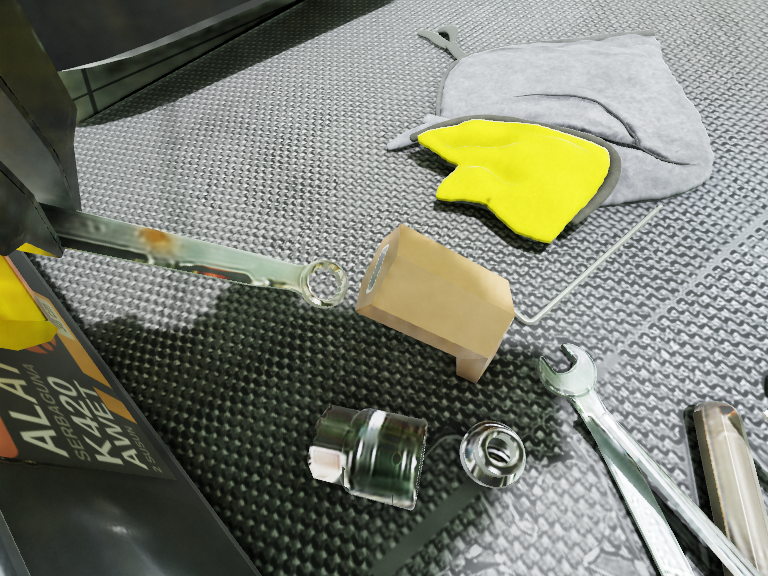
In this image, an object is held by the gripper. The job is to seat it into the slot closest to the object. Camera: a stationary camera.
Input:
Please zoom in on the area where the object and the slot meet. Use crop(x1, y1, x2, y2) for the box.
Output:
crop(190, 140, 440, 390)
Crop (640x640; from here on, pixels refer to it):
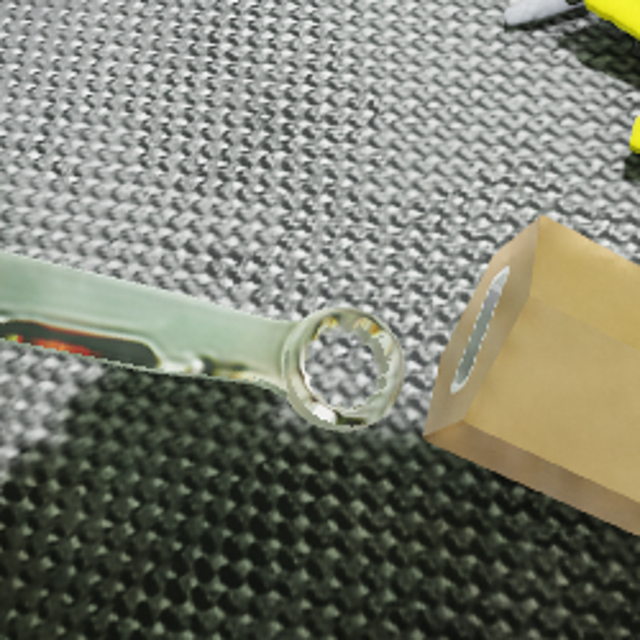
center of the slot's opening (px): (479, 329)
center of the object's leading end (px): (400, 383)
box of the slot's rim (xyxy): [453, 273, 506, 386]
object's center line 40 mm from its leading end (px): (75, 303)
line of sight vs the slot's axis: 77 degrees
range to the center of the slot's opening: 12.4 cm
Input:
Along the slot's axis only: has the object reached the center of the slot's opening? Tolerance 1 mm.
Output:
no
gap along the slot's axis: 6.2 mm
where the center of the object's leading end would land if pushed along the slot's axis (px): (442, 402)
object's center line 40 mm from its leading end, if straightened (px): (101, 245)
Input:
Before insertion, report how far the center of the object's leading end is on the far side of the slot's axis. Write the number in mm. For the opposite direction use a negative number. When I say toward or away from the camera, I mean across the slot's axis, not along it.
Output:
1.5
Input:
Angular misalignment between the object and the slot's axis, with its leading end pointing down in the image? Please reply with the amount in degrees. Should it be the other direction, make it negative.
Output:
-10
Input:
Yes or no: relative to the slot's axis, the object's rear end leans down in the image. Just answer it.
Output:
yes
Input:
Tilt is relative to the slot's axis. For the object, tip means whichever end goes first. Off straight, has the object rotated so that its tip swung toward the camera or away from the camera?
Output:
Away from the camera
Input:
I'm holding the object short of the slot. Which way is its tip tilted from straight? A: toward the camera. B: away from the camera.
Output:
B
